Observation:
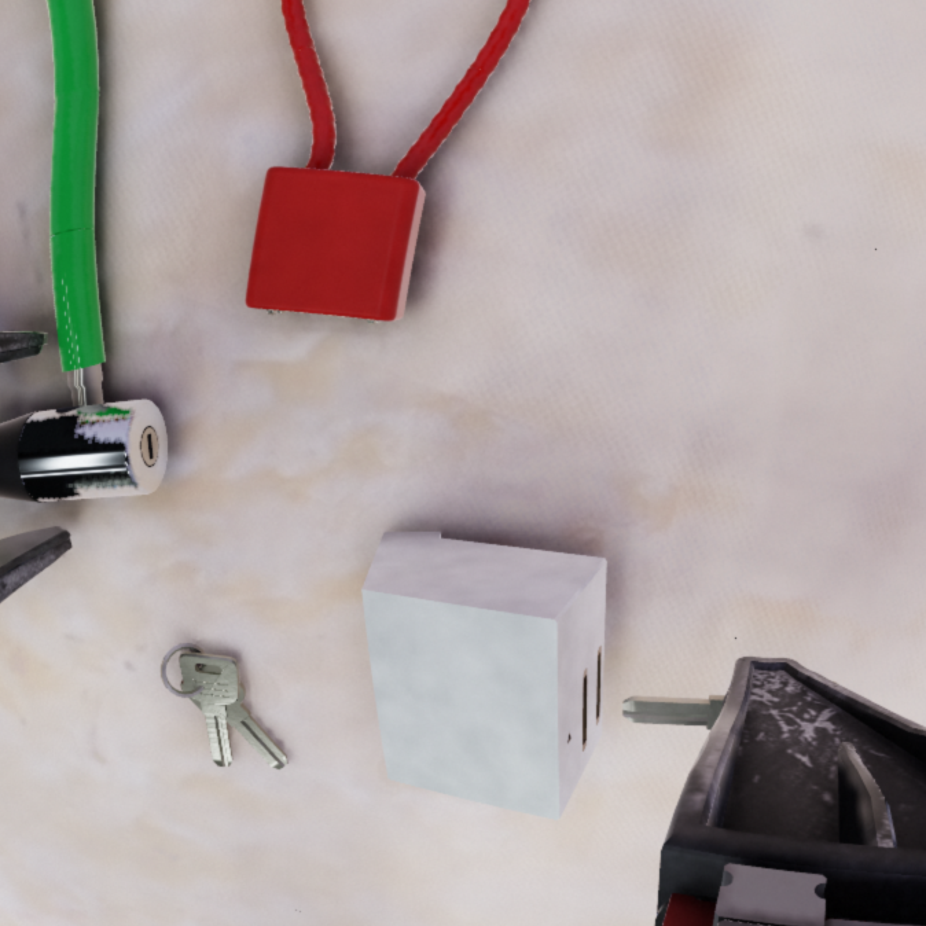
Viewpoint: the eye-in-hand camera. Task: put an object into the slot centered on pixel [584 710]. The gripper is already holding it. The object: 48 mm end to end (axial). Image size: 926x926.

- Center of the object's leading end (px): [622, 708]
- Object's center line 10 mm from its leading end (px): [669, 710]
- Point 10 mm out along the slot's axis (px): [627, 718]
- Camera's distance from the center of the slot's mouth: 16.3 cm
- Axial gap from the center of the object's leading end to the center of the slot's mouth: 10.1 mm
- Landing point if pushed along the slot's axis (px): [577, 701]
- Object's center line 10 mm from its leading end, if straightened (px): [668, 715]

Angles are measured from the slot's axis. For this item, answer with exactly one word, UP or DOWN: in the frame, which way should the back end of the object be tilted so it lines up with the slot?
DOWN

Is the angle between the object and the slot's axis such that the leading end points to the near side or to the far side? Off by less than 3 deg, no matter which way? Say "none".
Near side

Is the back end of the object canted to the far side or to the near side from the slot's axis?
Far side

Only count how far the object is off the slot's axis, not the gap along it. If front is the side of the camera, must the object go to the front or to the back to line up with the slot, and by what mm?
To the back, 8.0 mm.

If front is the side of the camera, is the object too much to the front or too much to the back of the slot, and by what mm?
Too much to the front, 8.0 mm.
